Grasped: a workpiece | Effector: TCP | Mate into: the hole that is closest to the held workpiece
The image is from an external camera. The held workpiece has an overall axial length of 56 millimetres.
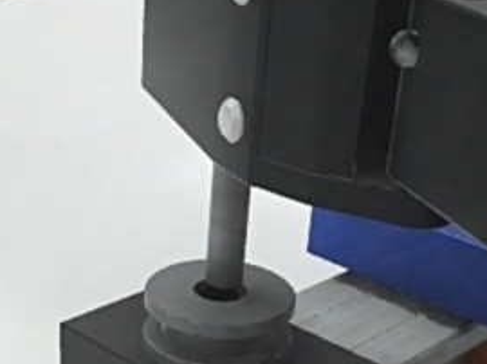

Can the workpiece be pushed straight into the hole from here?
Yes. It's lined up and straight, so push it straight in.
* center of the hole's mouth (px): (220, 289)
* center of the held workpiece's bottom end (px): (223, 284)
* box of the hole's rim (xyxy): [197, 279, 243, 300]
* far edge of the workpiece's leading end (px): (224, 276)
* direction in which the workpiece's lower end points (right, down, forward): [-0.06, 0.87, 0.49]
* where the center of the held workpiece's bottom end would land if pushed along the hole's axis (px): (223, 290)
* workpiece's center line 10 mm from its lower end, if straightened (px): (227, 225)
